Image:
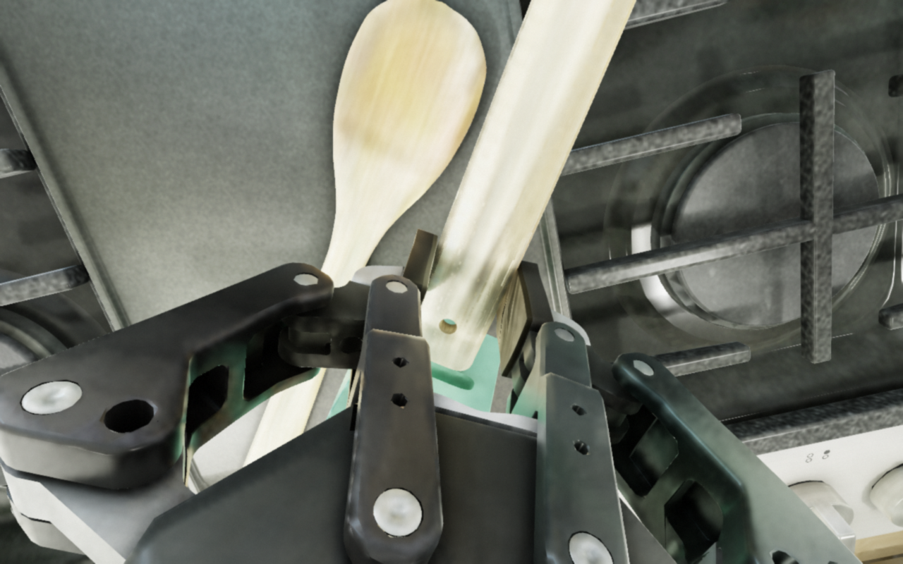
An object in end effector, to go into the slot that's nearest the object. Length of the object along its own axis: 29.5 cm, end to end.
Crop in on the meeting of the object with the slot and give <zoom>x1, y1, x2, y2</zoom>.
<zoom>240, 120, 590, 470</zoom>
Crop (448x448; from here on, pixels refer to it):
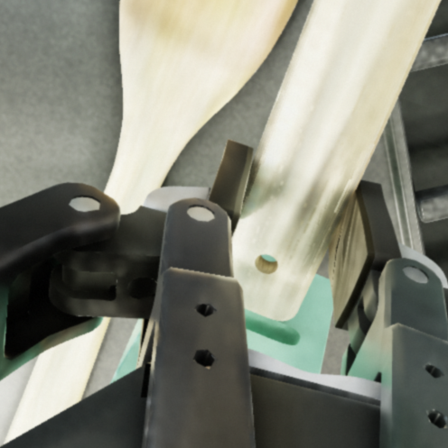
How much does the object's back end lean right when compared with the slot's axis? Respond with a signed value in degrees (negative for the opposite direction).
-0.7
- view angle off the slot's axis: 43.8°
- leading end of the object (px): [250, 303]
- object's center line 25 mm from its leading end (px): [275, 240]
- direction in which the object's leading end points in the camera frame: [-0.30, 0.77, 0.56]
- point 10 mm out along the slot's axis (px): [265, 299]
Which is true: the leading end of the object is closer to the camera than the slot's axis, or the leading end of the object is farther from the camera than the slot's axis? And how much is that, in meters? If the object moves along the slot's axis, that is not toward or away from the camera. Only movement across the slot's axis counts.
0.0032 m farther
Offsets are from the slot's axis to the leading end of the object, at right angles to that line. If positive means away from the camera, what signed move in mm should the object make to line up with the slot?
-3.2 mm
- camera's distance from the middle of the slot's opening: 17.0 cm
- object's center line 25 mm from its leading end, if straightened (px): [276, 241]
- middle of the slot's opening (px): [255, 322]
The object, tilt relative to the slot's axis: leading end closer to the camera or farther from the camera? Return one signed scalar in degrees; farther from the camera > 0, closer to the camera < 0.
-0.9
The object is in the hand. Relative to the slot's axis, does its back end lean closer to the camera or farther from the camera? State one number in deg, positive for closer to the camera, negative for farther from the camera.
-0.9
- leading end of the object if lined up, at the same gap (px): [257, 316]
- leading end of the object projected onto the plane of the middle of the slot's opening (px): [247, 309]
